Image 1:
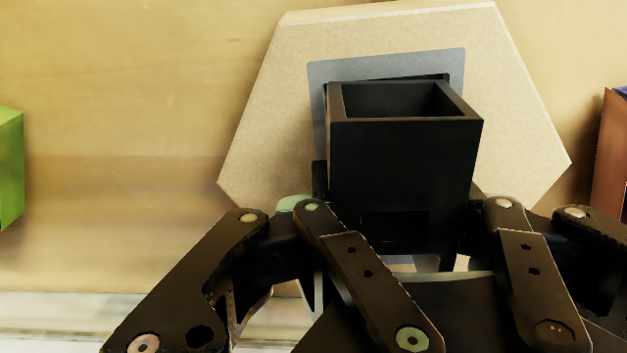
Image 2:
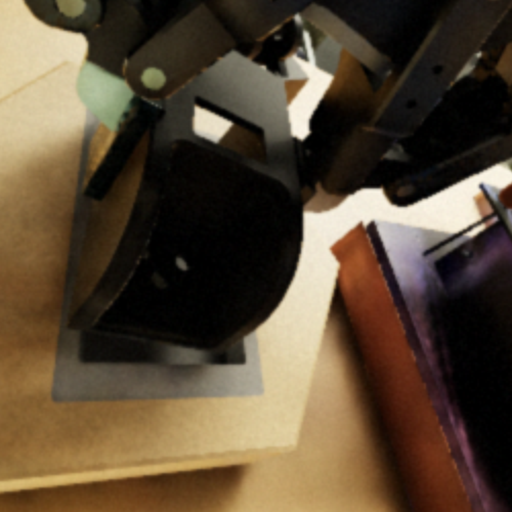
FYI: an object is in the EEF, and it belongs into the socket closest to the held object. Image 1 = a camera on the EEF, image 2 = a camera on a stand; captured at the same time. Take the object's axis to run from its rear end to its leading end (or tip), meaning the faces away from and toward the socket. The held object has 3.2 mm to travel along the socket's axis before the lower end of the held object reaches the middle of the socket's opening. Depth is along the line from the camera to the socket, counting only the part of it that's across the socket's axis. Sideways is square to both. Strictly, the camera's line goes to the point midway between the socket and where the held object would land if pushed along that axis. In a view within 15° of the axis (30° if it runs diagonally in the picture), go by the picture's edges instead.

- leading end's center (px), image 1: (378, 174)
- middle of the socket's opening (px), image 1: (386, 174)
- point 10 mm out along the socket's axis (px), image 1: (388, 186)
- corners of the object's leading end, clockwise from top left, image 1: (326, 80), (445, 79), (420, 248), (325, 249)
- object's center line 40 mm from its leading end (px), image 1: (395, 230)
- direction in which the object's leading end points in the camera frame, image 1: [-0.01, -0.48, 0.88]
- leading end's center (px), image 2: (162, 219)
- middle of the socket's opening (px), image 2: (168, 231)
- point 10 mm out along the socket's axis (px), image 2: (181, 216)
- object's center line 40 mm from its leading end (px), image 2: (230, 144)
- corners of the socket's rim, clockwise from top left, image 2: (101, 116), (222, 153), (246, 365), (77, 362)
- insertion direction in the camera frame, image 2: [-0.54, 0.53, 0.65]
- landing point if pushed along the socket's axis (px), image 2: (158, 224)
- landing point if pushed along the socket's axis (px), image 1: (378, 170)
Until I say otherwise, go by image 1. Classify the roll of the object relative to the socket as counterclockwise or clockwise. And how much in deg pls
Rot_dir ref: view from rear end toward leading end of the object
clockwise, 5°
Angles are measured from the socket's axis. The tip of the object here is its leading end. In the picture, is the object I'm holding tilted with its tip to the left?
Yes
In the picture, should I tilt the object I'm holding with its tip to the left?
No
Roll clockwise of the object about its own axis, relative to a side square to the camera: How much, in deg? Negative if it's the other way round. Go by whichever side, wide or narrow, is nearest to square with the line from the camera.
18
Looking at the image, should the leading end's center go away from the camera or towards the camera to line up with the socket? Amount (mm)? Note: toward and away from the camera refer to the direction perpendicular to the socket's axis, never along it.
away, 2.5 mm
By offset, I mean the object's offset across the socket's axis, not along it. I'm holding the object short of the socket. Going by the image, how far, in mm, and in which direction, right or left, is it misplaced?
3.2 mm, left
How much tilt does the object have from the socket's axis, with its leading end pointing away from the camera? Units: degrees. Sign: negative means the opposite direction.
0
